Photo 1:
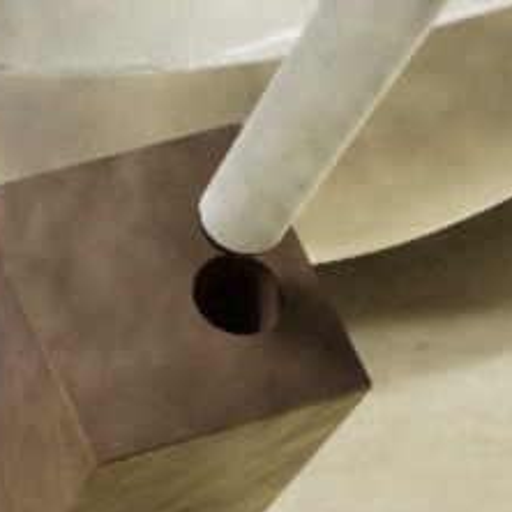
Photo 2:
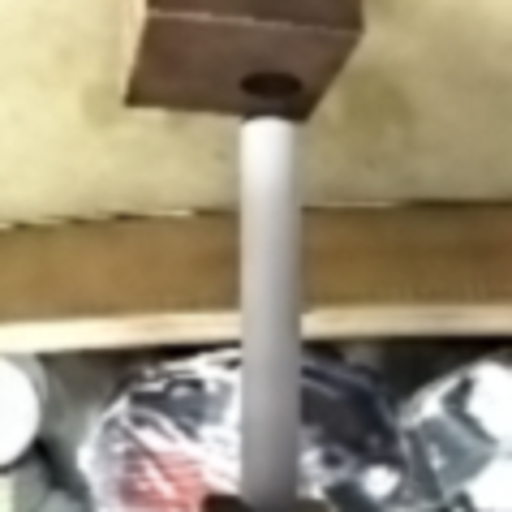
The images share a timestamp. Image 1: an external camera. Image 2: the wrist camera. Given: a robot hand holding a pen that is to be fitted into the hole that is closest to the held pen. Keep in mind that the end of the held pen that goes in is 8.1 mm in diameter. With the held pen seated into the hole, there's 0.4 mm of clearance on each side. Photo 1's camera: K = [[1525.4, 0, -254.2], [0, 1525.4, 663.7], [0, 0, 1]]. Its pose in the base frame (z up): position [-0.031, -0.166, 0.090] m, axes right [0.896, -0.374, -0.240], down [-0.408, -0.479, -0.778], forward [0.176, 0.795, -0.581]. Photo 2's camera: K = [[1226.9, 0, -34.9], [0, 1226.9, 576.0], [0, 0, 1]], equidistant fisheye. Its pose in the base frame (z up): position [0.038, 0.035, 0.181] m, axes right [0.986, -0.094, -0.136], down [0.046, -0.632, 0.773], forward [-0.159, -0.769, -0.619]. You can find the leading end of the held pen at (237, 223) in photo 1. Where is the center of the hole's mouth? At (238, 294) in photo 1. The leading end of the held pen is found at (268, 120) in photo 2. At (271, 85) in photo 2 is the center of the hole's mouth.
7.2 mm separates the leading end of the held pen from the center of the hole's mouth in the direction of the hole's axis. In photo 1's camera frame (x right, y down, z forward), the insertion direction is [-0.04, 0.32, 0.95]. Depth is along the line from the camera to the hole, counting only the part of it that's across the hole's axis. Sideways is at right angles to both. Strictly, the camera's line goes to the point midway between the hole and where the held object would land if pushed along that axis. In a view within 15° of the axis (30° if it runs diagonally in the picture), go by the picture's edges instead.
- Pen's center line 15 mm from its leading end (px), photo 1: (304, 121)
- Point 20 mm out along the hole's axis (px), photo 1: (320, 163)
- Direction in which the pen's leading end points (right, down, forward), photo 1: [-0.06, 0.29, 0.95]
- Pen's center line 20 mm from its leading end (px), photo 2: (270, 257)
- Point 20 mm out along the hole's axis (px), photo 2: (272, 214)
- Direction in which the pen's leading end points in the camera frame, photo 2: [0.03, -1.00, -0.02]
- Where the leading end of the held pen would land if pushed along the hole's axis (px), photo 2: (267, 74)
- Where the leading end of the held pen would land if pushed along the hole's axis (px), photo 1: (212, 267)
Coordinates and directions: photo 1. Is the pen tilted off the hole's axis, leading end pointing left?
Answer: Yes
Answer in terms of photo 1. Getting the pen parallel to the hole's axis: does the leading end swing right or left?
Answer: Right
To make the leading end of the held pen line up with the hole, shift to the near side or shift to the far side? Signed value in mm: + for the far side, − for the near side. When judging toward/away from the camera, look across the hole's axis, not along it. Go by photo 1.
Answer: -1.3
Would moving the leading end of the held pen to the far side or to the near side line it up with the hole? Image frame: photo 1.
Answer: Near side
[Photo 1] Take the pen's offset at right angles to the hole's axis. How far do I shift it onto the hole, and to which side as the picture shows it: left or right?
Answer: 3.5 mm to the right
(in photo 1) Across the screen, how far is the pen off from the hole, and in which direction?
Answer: 3.5 mm to the left
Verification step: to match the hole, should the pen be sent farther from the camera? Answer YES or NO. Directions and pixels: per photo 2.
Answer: YES
